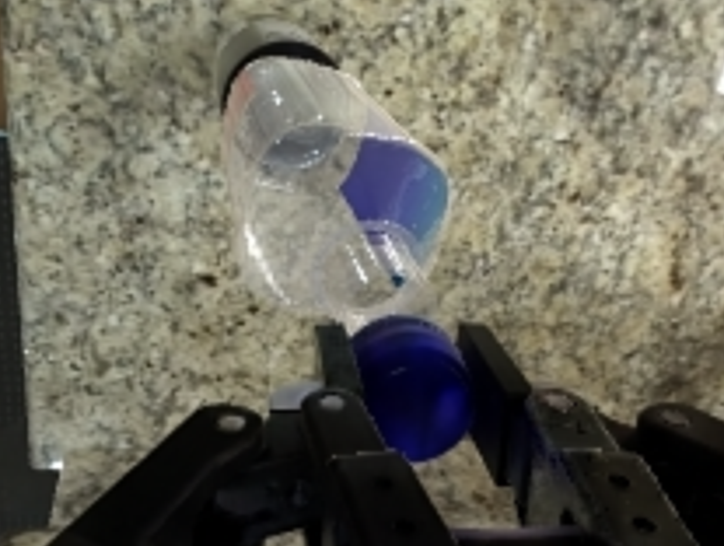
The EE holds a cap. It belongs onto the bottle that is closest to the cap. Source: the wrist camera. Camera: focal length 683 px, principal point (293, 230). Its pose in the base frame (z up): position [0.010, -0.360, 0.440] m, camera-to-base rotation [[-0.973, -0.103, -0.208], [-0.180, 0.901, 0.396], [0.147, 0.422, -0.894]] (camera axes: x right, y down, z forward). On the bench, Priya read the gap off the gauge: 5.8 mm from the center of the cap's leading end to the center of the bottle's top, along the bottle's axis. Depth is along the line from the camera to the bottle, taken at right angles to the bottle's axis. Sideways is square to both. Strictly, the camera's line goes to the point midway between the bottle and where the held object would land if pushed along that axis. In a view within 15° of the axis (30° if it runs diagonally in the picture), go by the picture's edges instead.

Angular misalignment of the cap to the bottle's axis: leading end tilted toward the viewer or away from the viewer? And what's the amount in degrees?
away, 9°
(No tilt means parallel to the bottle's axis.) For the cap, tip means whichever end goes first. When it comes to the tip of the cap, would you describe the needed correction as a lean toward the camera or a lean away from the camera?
Toward
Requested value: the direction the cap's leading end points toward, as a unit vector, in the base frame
[-0.13, 0.11, -0.99]
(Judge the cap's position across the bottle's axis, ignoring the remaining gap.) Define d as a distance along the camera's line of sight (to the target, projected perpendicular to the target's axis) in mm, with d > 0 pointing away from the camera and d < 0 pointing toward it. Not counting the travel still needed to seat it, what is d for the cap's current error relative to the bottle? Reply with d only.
12
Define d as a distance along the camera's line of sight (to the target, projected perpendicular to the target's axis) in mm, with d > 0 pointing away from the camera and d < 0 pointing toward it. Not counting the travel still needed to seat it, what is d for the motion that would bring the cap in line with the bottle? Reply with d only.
-12
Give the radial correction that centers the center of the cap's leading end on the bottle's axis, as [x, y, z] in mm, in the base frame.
[4.0, -12.3, 0.0]
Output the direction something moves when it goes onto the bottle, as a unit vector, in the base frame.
[0.00, 0.00, -1.00]
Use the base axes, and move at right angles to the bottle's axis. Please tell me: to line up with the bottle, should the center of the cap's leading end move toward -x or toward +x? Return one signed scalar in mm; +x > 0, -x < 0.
4
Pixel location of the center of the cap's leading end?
(398, 369)
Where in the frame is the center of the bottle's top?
(388, 313)
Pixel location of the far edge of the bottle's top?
(406, 350)
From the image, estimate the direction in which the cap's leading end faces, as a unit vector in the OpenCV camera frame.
[-0.04, -0.31, 0.95]
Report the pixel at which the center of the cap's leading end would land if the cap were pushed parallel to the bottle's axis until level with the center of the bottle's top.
(391, 355)
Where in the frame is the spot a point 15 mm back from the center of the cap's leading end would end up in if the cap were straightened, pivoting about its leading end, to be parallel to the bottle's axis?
(416, 409)
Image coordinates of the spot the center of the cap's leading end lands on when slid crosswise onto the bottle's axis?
(394, 326)
